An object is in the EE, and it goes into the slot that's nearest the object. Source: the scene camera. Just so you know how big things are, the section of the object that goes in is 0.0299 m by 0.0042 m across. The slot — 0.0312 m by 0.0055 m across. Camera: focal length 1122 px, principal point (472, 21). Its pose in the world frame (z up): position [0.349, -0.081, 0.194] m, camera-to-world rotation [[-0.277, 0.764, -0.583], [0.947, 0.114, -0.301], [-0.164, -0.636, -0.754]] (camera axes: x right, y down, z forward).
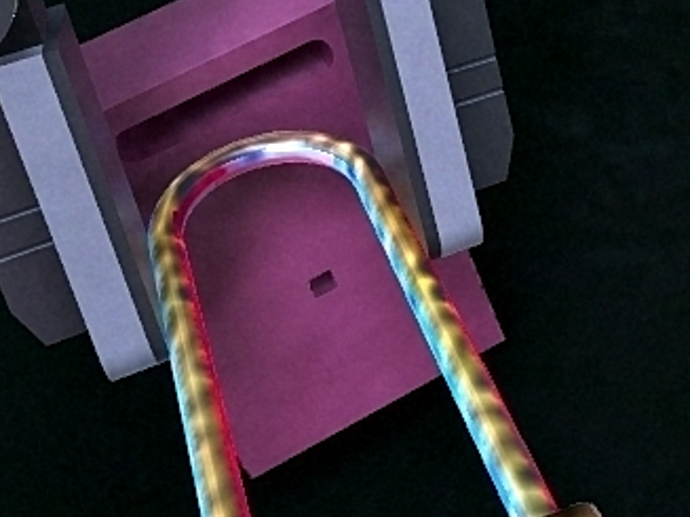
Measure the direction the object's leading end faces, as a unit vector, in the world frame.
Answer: [-0.71, -0.66, -0.25]
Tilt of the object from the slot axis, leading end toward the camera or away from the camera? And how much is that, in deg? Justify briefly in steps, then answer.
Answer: If it were straight, the object would be seen about 34° from end-on
It's seen about 36° from end-on
Its rear end leans 36 - 34 = 2° away from the camera, so its leading end points toward the camera
Answer: 2 degrees toward
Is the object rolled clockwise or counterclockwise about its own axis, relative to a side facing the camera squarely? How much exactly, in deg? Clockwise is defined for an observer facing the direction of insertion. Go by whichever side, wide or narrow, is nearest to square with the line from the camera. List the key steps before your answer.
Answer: Across its leading end, its midline runs from (196, 161) to (289, 131)
Square to the camera, that would run from (198, 164) to (288, 127)
So it's rolled about 6° clockwise
Answer: 6 degrees clockwise
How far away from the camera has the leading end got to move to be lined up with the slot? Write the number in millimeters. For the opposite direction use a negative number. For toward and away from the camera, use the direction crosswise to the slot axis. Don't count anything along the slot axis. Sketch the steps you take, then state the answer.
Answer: Leading end at (243, 145), slot at (226, 100)
Gap along the axis ≈ 3.5 mm
Pushed straight in, it lands at (238, 132)
Its miss has a component of 34.1 px away from the camera
Scale that way ≈ 6.25 px/mm
Offset = 34.1 / 6.25 = 5.5 mm
Answer: -5.5
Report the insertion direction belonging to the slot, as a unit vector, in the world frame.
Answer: [-0.70, -0.65, -0.28]
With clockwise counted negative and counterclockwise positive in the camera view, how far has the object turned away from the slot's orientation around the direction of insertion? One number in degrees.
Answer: -10°
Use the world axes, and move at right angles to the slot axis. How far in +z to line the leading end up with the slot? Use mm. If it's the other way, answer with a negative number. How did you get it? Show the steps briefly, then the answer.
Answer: Move right ≈ 0.1 mm, along [-0.66, 0.75, -0.08]
Move away from the camera ≈ -5.5 mm, along [0.27, 0.13, -0.95]
z: 0.1 × -0.08 + -5.5 × -0.95 = 5.2 mm
Answer: 5.2
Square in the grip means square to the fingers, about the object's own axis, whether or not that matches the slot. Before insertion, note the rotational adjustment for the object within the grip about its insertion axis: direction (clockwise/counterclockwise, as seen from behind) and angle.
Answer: Counterclockwise, 2°
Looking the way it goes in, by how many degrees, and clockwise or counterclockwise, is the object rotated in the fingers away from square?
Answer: It's rotated 2° clockwise away from square.
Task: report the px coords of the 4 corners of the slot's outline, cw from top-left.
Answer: (106, 138), (325, 33), (339, 65), (125, 168)
